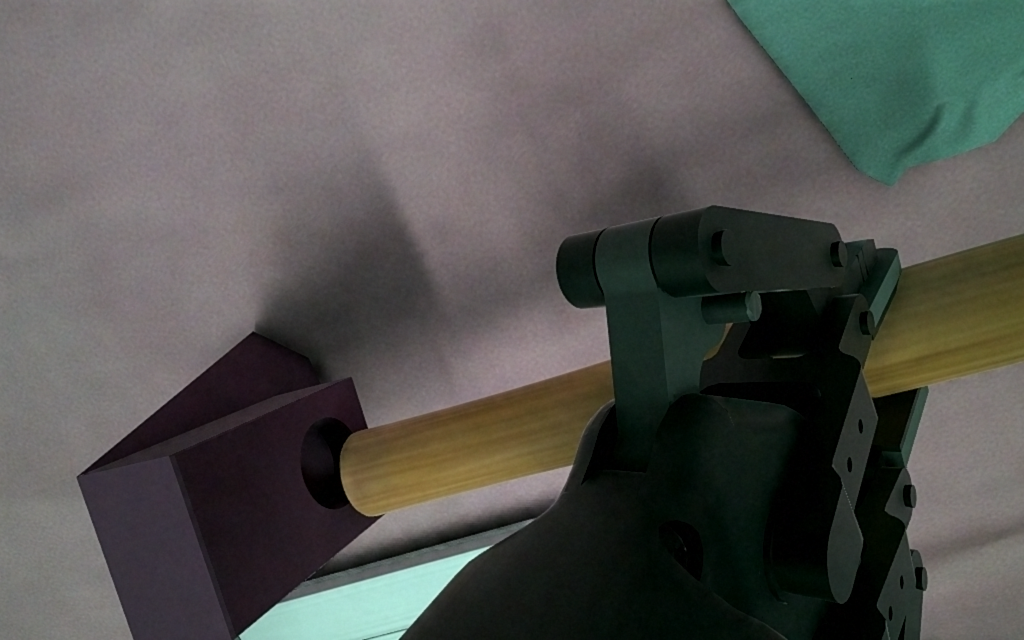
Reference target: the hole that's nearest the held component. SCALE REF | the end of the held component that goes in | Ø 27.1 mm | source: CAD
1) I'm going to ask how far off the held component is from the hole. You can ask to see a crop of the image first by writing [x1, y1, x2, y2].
[280, 160, 760, 640]
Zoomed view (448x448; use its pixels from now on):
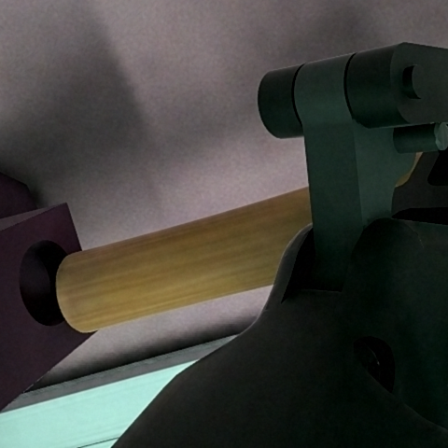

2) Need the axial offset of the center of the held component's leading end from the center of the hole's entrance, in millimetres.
4.3 mm

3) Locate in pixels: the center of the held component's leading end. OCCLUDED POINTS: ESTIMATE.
[76, 293]

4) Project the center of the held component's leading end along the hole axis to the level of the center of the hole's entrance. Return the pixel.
[66, 295]

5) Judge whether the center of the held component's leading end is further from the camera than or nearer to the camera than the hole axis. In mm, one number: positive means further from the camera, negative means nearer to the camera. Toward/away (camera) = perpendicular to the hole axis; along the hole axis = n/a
+8.0

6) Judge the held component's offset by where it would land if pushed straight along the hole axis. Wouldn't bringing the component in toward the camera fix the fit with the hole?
Yes

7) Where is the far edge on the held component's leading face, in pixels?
[96, 289]

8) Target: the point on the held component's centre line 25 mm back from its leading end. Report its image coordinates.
[141, 276]

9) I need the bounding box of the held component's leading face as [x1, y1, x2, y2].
[53, 255, 97, 333]

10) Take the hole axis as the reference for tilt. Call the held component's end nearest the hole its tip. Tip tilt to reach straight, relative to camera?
6° away from the camera.

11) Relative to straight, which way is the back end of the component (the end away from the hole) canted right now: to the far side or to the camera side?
Far side

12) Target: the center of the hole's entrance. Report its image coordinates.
[49, 282]

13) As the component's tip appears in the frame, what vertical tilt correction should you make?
Tip tilted up

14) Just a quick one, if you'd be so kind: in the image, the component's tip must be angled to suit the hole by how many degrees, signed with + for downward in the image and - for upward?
-4°
